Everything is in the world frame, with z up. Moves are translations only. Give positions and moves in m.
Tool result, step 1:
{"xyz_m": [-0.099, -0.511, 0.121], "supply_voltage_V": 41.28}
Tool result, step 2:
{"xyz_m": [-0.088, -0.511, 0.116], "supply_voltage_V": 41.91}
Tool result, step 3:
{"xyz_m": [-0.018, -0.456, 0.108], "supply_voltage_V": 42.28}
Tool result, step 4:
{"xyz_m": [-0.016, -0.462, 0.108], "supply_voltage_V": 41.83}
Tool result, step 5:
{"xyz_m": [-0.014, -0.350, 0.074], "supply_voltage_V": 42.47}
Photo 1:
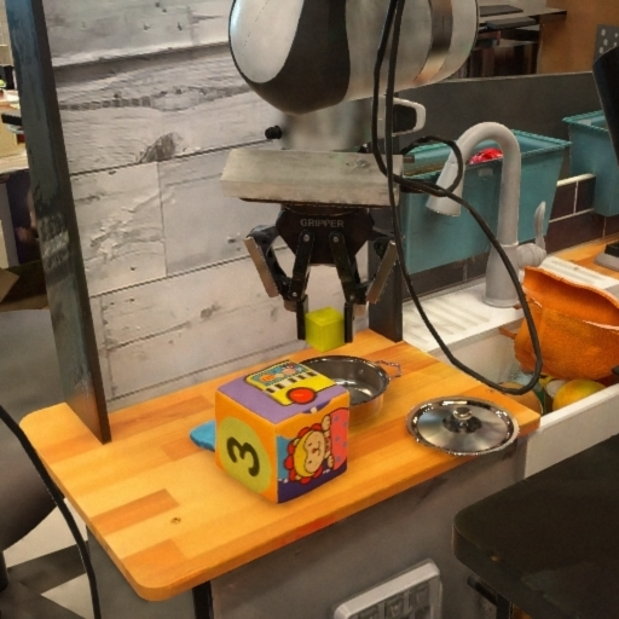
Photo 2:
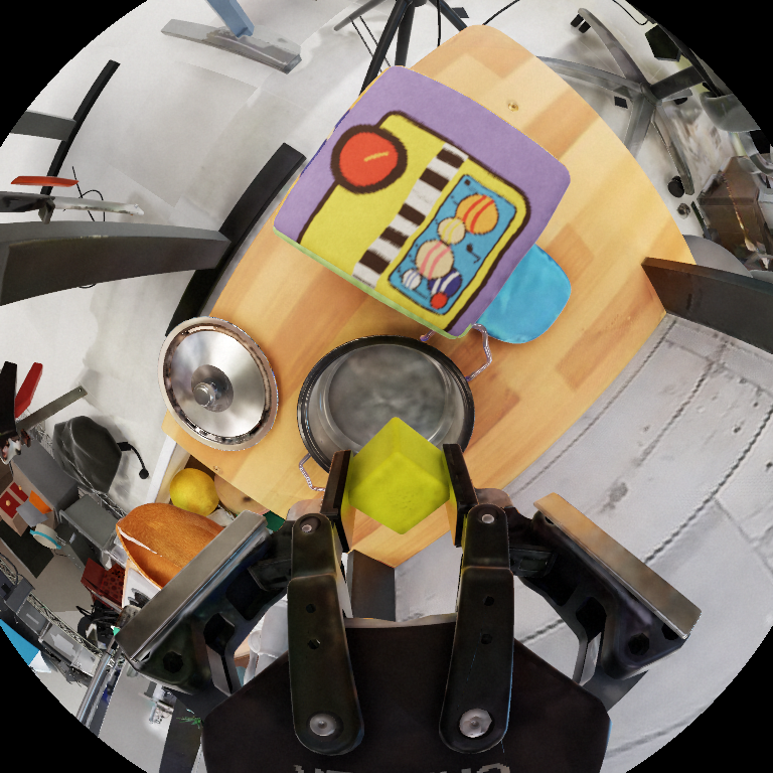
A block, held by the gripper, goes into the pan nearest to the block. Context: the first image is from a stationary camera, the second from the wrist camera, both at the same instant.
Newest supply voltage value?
42.47 V
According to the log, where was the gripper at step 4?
[-0.016, -0.462, 0.108]
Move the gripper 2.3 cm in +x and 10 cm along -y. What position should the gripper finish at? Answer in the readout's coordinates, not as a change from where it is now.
[0.009, -0.450, 0.074]
